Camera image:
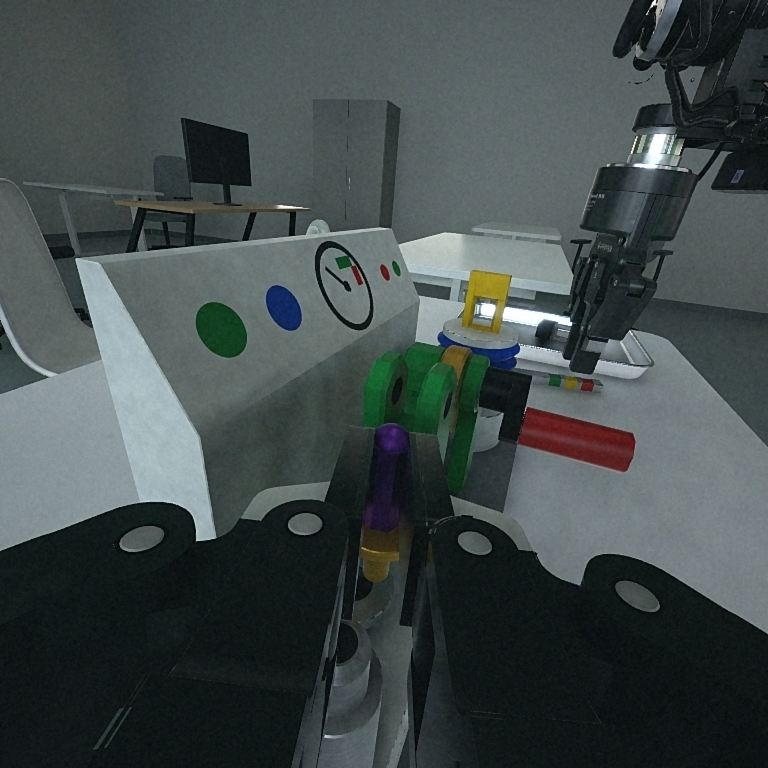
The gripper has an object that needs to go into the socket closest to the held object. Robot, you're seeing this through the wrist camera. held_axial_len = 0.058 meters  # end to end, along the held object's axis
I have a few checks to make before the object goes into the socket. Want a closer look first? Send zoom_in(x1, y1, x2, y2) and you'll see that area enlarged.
zoom_in(290, 490, 460, 660)
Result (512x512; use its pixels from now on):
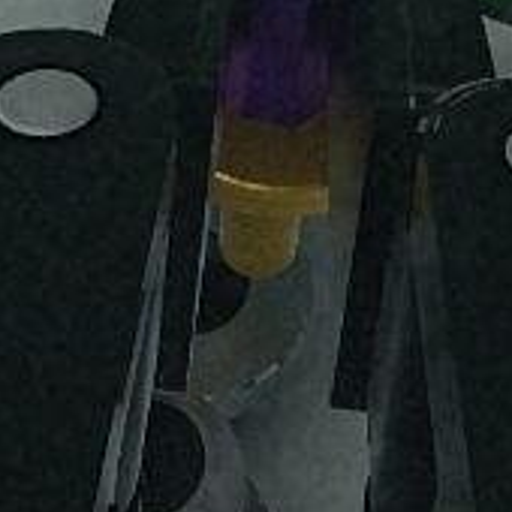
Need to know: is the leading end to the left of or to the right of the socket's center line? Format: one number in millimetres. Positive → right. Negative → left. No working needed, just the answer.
6.6
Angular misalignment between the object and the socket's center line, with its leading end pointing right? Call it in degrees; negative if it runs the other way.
-1
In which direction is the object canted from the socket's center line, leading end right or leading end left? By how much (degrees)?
Left, 1 deg
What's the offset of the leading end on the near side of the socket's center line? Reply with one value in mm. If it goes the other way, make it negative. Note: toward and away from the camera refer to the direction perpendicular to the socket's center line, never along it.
0.2
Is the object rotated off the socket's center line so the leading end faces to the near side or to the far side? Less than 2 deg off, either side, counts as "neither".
Far side
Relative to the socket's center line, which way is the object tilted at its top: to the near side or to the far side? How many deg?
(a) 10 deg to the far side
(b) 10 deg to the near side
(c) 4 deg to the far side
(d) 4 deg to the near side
d
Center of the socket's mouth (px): (191,279)
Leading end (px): (255,258)
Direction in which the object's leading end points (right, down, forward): [-0.08, 0.86, 0.51]
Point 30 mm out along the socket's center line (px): (203,68)
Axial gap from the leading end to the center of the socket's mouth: 4.3 mm
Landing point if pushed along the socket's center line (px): (253,285)
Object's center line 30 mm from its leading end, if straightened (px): (276,41)
